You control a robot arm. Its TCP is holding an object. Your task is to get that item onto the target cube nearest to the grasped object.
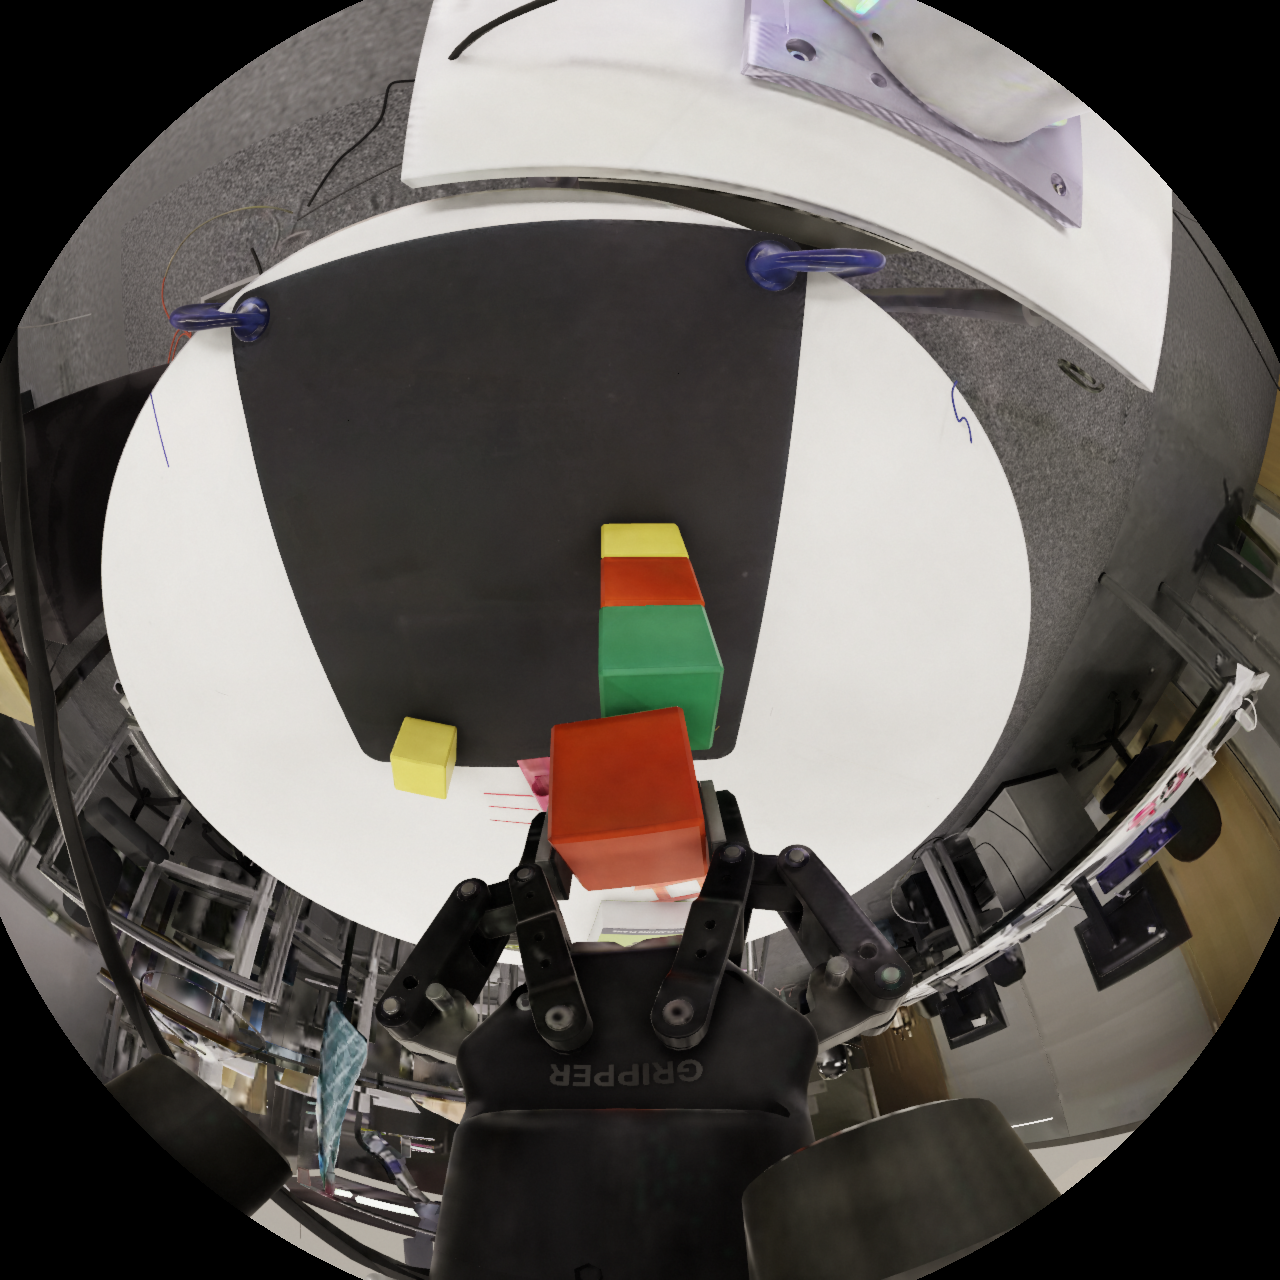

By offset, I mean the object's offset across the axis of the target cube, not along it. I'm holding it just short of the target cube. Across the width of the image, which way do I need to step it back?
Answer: To the right.
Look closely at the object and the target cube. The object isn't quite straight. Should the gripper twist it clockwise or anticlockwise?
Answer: clockwise
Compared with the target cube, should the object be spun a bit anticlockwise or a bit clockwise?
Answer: clockwise
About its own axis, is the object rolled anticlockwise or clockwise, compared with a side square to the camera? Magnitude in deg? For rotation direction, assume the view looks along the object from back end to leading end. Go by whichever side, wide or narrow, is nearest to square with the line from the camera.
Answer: Anticlockwise, 7.3°
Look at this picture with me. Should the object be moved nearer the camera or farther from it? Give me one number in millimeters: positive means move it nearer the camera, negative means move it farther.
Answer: +5.6 mm
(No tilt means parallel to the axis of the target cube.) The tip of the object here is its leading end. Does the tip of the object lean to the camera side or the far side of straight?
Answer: It leans to the camera side, by 4.8°.
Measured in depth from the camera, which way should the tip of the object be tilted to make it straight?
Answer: Away from the camera
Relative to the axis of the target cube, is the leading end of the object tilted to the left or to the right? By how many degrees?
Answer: Left, 0.3°
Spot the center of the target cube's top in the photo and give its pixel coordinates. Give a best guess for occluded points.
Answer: [660, 716]
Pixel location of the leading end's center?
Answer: [626, 751]
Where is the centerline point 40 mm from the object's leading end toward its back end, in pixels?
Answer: [633, 839]
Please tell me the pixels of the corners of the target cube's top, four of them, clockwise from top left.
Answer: [600, 674], [724, 669], [711, 750], [605, 756]
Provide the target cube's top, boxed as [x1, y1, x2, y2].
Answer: [600, 669, 724, 756]
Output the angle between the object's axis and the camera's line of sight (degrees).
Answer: 54.0°
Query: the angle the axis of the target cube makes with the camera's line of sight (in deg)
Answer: 45.6°
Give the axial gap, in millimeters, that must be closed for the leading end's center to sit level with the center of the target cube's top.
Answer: 12.3 mm
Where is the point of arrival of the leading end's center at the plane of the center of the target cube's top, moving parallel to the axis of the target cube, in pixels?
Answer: [625, 729]
